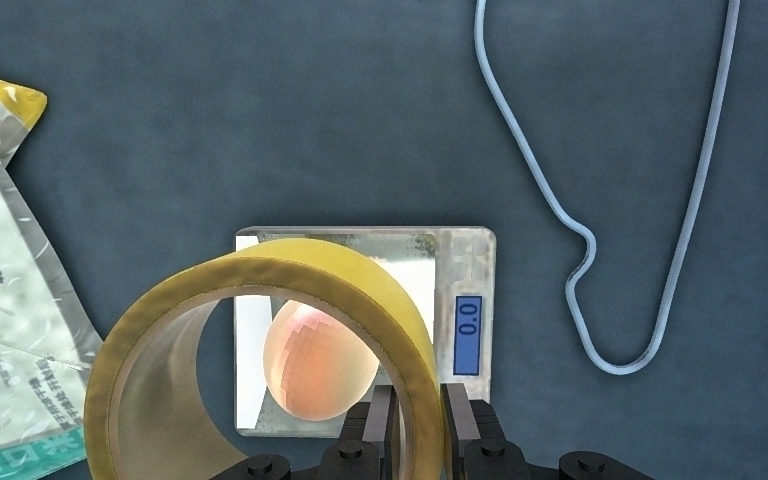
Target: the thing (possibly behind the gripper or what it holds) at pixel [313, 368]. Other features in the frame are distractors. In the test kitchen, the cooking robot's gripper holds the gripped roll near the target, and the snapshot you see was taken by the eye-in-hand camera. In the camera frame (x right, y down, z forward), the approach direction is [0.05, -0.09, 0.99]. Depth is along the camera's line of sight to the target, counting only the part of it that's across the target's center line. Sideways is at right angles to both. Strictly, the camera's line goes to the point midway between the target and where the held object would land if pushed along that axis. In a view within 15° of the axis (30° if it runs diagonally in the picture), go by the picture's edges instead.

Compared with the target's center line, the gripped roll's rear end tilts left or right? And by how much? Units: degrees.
0°
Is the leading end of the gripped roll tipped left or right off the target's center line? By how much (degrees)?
0°
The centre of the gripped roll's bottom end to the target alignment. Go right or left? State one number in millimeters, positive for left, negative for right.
-3.6
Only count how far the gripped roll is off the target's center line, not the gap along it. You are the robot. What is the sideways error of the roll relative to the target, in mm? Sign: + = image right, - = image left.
-3.6 mm
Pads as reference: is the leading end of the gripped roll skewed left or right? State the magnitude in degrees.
0°
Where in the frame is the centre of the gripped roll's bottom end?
(300, 371)
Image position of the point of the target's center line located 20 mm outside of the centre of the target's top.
(302, 388)
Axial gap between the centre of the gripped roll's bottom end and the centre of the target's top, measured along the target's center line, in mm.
3.7 mm
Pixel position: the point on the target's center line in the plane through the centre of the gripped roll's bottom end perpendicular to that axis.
(311, 372)
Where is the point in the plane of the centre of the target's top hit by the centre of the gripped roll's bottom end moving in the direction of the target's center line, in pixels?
(302, 368)
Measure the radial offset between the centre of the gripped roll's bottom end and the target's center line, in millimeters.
4.1
